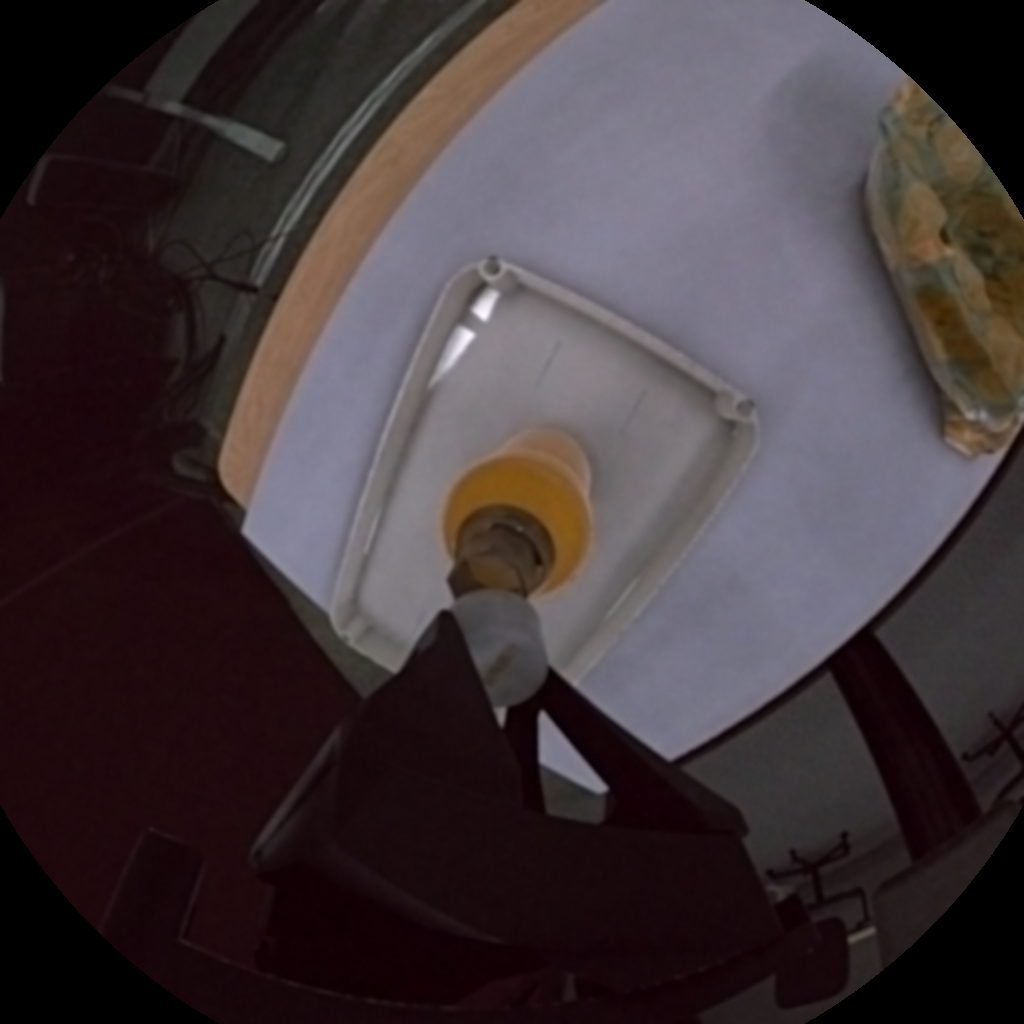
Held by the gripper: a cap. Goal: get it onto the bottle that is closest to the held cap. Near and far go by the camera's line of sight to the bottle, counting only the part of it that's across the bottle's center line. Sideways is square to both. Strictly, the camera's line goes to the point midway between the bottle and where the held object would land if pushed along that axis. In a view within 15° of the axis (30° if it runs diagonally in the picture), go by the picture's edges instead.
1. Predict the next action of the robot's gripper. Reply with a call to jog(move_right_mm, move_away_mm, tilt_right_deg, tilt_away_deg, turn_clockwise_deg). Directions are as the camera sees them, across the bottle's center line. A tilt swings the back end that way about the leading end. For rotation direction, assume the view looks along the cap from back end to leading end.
jog(-6.7, -11.0, -15, 8, 0)
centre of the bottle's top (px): (486, 588)
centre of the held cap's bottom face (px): (491, 631)
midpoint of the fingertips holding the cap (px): (483, 649)
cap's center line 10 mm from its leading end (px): (492, 652)
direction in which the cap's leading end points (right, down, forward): [-0.08, -0.34, 0.94]
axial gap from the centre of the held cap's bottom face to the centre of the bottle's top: 4.7 mm
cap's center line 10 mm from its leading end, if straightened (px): (482, 652)
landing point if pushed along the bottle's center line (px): (494, 622)
